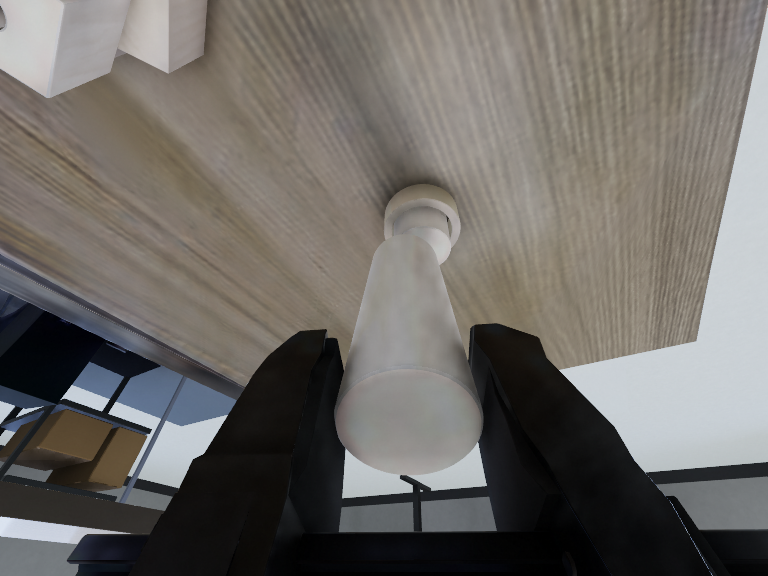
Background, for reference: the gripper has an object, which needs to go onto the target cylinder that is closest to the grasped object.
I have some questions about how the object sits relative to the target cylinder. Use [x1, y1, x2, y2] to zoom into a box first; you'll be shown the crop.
[150, 130, 540, 520]
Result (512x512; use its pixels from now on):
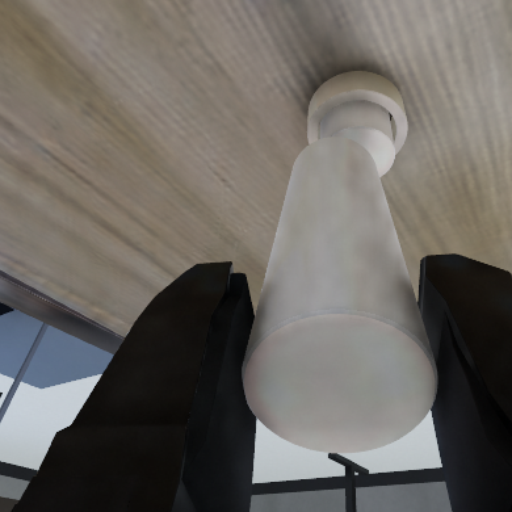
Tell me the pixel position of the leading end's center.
[334, 178]
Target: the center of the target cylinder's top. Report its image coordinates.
[357, 158]
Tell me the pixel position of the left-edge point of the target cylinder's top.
[319, 160]
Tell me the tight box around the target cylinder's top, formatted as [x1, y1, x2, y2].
[319, 127, 395, 185]
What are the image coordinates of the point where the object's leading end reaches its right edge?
[377, 175]
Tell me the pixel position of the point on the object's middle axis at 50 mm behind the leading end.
[336, 253]
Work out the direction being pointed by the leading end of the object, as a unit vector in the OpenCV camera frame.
[0.05, -0.42, 0.91]
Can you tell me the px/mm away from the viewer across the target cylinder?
2.0
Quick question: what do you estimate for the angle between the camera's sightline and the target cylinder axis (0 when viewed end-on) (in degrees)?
40 deg
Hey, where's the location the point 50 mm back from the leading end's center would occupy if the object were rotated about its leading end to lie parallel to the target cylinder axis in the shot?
[336, 307]
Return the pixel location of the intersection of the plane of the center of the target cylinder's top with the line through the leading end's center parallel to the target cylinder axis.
[333, 145]
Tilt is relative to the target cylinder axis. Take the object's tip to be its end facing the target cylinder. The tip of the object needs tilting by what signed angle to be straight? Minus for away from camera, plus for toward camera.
+22°
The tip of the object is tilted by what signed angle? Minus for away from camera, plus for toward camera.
-22°
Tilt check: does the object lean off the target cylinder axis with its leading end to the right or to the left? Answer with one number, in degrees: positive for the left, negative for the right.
1
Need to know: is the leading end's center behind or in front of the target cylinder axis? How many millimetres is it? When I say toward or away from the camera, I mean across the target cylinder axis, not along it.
in front, 7 mm
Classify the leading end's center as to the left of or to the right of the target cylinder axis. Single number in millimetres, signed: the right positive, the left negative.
-9
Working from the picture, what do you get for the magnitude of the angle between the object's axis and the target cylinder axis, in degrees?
22 deg
